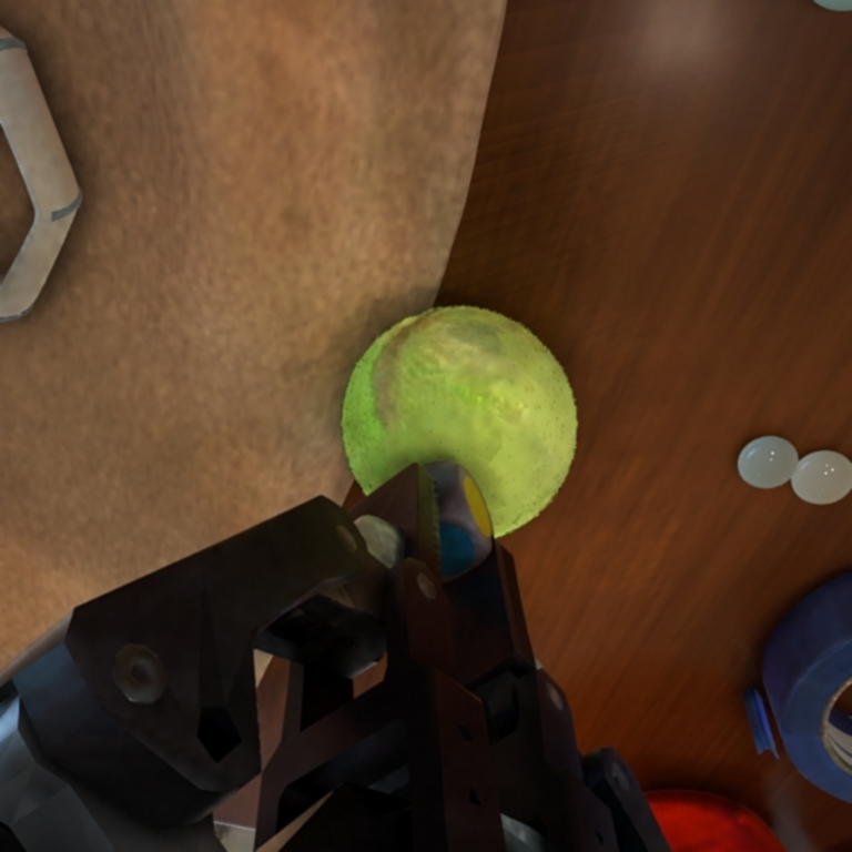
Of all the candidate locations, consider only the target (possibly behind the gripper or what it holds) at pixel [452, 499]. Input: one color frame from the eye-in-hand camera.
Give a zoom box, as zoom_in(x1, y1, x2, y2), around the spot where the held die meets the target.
zoom_in(380, 410, 530, 560)
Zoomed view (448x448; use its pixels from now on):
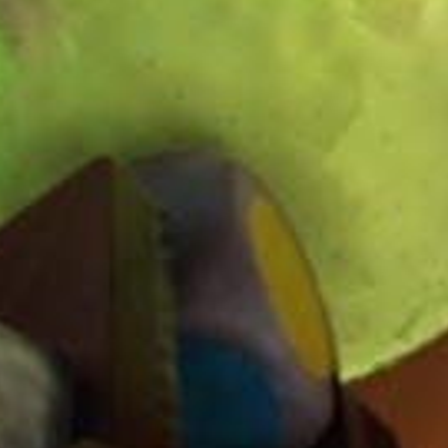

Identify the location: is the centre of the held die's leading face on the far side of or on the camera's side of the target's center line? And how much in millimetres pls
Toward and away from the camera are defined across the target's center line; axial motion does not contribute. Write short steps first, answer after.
Leading end at (180, 249), target at (216, 265)
Gap along the axis ≈ 1.1 mm
Pushed straight on, it lands at (181, 241)
Its miss has a component of 21.7 px towards the camera
Scale that way ≈ 9.7 px/mm
Offset = 21.7 / 9.7 = 2.2 mm
So: camera's side, 2.2 mm

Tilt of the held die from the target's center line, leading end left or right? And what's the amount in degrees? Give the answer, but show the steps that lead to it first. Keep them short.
Leading end at (180, 249)
10 mm back along its center line: (176, 330)
If it were straight, that would be at (174, 332)
The difference has a component of 1.7 px right
At about 13.11 px/mm, that's 1.7 / 13.11 = 0.1 mm
Its back end leans asin(0.1 / 10) = 1° that way, so its leading end points left
So: left, 1 degree

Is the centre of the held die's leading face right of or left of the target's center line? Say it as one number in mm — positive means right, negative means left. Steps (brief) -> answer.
Leading end at (180, 249), target at (216, 265)
Gap along the axis ≈ 1.1 mm
Pushed straight on, it lands at (181, 241)
Its miss has a component of 36.5 px left
Scale that way ≈ 12.43 px/mm
Offset = 36.5 / 12.43 = 2.9 mm
So: -2.9
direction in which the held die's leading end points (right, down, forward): [0.05, -0.54, 0.84]
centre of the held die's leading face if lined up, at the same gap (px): (215, 274)
